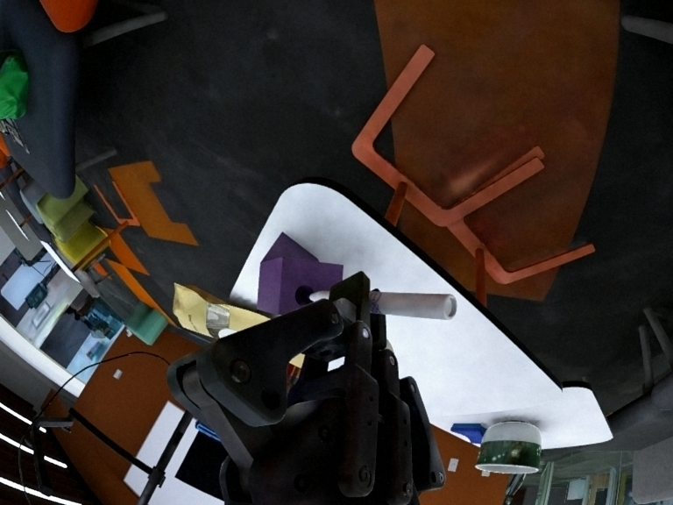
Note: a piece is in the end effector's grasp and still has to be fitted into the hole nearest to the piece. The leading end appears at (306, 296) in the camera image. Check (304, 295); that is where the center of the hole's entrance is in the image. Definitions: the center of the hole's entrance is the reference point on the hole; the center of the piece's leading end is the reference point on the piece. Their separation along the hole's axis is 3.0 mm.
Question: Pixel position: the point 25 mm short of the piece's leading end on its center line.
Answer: (328, 298)
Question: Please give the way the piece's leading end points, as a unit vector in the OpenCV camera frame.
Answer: [-0.59, 0.07, 0.80]
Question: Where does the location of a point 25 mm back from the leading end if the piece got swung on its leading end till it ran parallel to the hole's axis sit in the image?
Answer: (324, 297)
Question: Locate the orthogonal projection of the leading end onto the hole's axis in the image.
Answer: (306, 296)
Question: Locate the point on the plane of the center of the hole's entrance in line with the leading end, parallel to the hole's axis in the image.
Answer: (304, 296)
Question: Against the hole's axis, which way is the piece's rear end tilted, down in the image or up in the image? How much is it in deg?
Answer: 1 deg down
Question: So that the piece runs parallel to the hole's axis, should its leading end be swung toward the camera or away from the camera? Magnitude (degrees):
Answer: 6 deg away
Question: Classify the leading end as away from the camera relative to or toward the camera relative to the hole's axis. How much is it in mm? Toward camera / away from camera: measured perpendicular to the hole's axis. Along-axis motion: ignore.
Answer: 0.1 mm toward
